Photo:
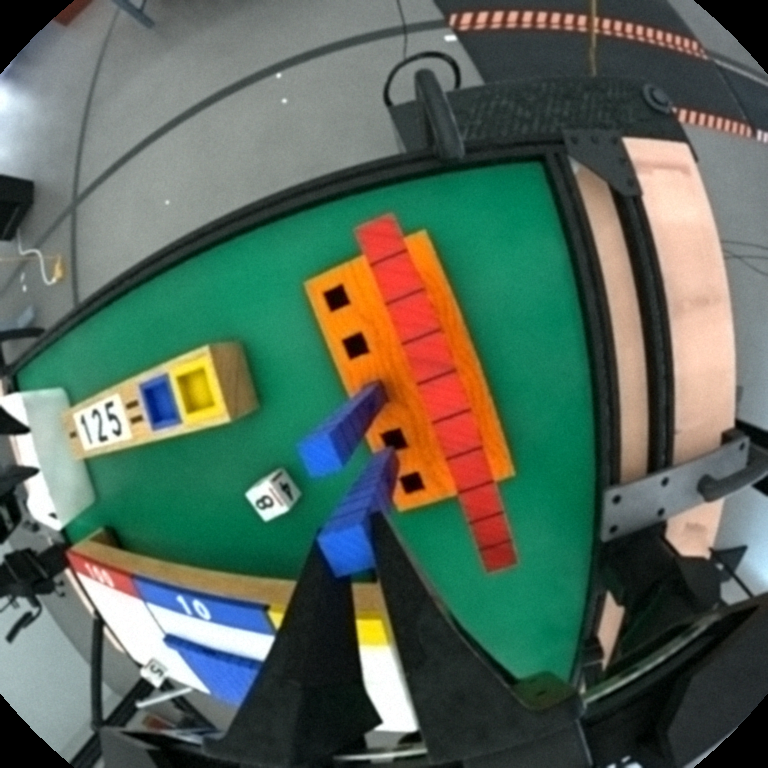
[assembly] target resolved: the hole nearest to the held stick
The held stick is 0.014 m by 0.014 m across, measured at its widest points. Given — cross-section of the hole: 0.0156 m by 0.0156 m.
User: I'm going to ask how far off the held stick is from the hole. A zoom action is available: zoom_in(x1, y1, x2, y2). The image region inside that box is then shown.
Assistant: zoom_in(320, 420, 440, 540)
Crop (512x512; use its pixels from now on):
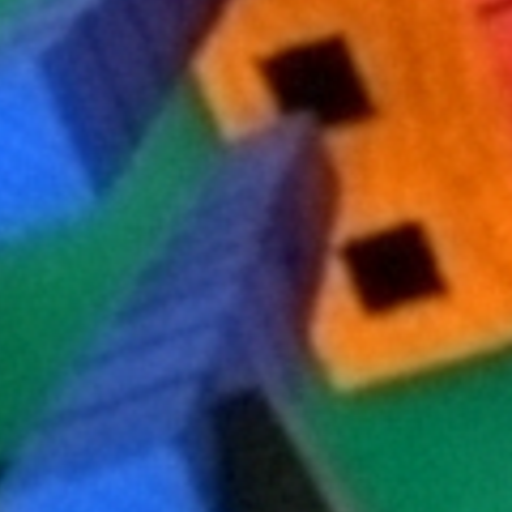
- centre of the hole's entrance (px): [316, 87]
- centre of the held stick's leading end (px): [287, 162]
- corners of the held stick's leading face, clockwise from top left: [229, 137], [311, 106], [344, 187], [262, 217]
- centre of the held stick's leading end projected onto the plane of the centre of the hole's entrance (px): [300, 128]
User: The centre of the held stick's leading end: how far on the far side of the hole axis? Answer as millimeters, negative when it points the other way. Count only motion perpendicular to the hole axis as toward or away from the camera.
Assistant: 7.8
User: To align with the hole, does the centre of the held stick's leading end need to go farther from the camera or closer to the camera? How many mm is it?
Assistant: 7.8 mm closer
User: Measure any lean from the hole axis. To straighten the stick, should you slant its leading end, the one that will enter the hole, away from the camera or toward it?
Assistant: toward
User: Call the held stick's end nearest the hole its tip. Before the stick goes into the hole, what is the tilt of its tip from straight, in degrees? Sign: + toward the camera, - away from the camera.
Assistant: -12°
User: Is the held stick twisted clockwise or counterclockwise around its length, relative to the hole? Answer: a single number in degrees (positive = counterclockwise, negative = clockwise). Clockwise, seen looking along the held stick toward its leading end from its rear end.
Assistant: 1
